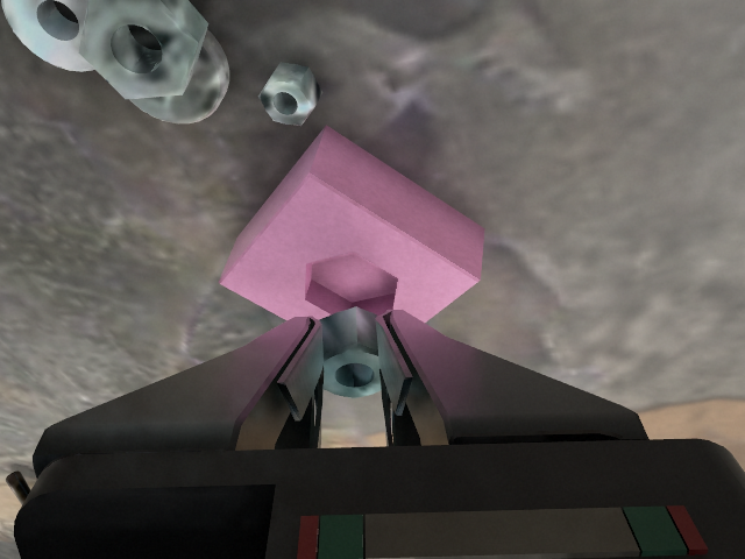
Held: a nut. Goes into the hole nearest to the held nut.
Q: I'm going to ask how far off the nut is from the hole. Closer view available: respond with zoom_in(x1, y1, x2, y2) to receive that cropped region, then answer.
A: zoom_in(310, 230, 500, 420)
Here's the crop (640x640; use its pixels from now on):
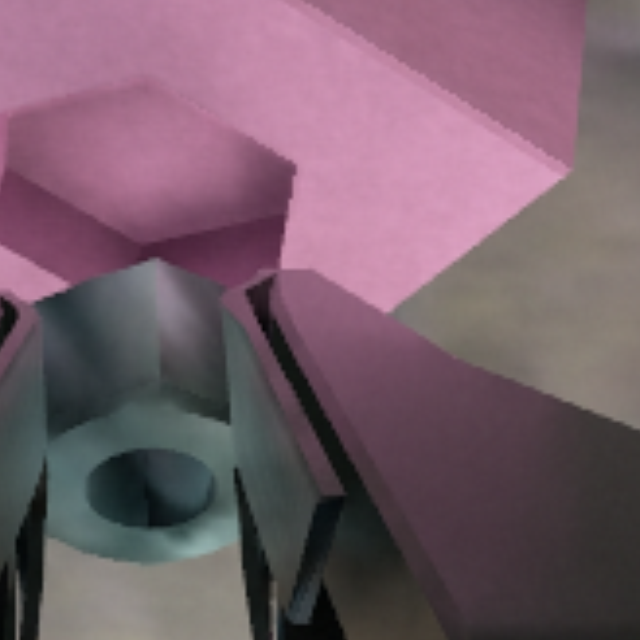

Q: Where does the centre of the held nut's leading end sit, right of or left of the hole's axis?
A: Right

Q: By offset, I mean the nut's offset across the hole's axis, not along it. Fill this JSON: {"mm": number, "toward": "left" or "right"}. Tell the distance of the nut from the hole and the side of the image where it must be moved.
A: {"mm": 3, "toward": "left"}

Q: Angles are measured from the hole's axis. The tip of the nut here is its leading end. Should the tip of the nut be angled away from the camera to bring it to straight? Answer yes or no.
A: no
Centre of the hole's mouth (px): (135, 201)
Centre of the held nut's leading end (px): (147, 347)
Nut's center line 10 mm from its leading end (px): (150, 475)
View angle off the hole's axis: 48.3°
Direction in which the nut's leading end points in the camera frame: [-0.04, -0.72, 0.70]
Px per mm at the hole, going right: 15.2
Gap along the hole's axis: 12 mm
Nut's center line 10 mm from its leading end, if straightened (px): (117, 475)
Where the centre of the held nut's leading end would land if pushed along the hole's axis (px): (178, 211)
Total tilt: 11.4°
